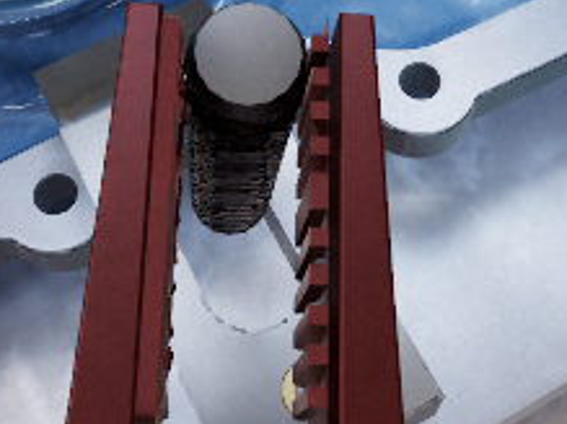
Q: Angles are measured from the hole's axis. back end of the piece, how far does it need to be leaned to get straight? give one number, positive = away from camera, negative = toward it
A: +10°
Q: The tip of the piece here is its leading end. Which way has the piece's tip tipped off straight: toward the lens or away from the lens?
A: Away from the lens, by 10°.
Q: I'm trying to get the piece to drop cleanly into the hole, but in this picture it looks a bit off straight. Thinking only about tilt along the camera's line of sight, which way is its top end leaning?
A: Toward the camera
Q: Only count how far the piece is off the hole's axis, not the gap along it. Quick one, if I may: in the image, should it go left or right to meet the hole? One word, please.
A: left
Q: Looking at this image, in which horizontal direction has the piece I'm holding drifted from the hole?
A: To the right.
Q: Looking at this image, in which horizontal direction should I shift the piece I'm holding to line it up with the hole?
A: To the left.
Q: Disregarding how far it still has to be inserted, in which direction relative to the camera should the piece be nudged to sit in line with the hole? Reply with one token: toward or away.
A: toward
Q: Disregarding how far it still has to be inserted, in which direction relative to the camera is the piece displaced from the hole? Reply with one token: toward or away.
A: away
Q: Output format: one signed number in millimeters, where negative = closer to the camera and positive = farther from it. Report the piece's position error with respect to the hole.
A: 1
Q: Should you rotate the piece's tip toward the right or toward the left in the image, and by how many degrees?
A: Toward the right, 3°
